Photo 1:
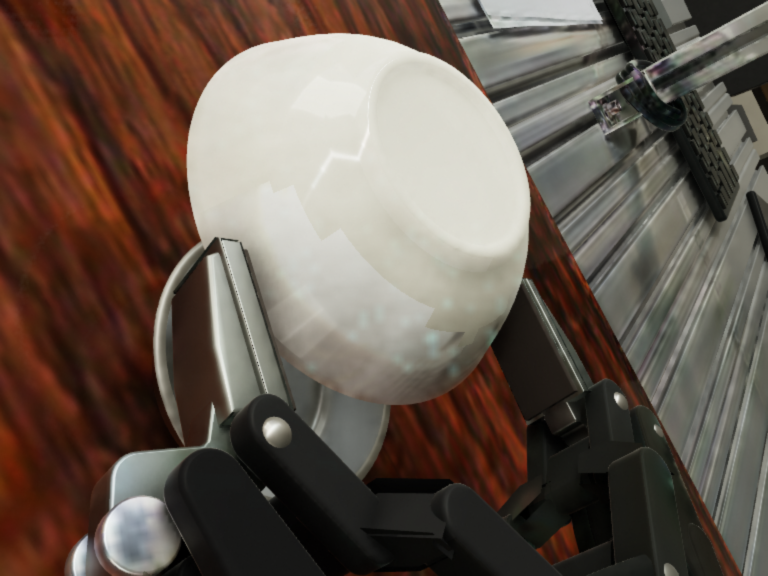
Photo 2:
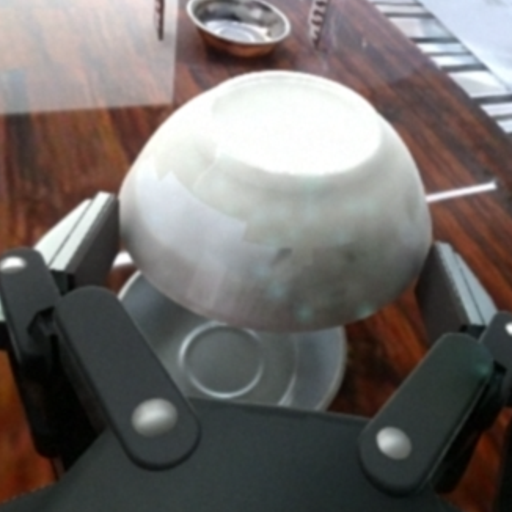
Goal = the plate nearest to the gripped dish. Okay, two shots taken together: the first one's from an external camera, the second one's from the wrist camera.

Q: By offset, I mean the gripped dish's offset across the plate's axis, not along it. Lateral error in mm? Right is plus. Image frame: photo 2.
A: 4.1 mm

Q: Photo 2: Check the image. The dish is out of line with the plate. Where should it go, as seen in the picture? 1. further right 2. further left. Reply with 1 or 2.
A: 2

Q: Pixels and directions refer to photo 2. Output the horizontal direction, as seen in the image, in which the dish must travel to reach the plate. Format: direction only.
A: left

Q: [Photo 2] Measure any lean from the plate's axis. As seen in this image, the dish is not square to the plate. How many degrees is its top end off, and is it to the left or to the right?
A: 5.4 degrees, to the left

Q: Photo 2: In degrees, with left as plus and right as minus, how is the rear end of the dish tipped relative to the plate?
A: +5.4°

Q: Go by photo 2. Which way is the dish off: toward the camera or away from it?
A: Away from the camera, 32.0 mm.

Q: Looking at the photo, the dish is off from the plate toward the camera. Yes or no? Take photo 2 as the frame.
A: No

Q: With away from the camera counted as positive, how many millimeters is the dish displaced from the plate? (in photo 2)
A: 32.0 mm
